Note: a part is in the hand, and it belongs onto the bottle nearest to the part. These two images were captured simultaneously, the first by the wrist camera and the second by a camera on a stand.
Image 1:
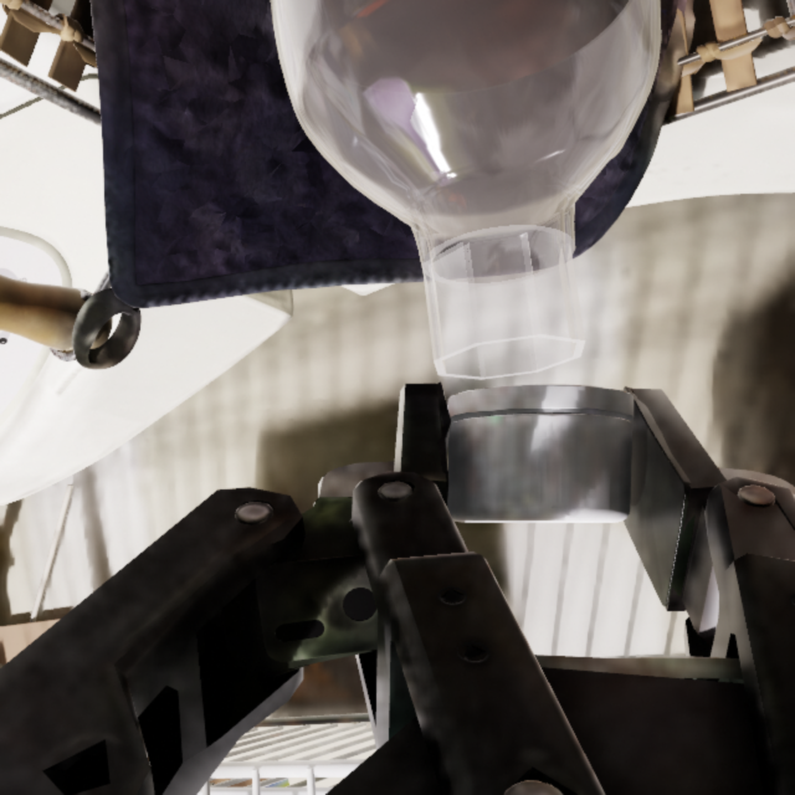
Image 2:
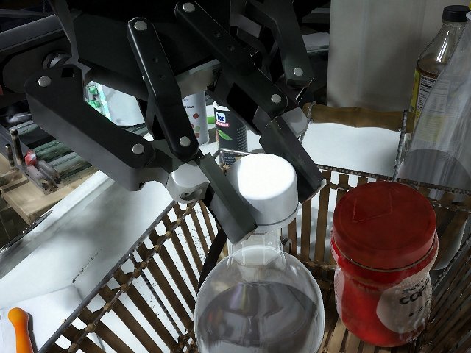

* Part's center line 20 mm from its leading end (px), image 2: [261, 173]
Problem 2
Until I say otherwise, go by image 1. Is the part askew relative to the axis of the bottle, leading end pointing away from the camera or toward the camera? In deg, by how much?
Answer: Toward, 4.0°
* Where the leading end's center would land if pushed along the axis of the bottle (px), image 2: [264, 218]
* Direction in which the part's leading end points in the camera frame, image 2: [0.09, 0.76, 0.64]
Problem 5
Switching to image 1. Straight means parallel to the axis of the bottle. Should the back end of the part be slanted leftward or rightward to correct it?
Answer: It should be slanted rightward.
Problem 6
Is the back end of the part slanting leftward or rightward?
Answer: It slants leftward.
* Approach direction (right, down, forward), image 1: [-0.10, -0.97, 0.23]
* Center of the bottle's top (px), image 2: [253, 220]
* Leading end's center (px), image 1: [539, 398]
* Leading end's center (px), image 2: [263, 206]
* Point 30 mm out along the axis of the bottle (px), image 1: [532, 538]
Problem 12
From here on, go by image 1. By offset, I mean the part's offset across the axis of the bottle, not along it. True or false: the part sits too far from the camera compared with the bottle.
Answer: True
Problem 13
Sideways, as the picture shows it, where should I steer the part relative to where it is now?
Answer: Further left
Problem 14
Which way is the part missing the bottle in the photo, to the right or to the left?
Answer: It's missing it to the right.
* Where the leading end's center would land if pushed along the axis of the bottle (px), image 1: [533, 360]
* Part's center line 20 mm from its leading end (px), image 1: [541, 518]
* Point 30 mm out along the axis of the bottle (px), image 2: [251, 164]
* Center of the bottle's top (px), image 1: [509, 359]
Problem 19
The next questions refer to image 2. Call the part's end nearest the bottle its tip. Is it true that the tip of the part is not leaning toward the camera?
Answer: Yes
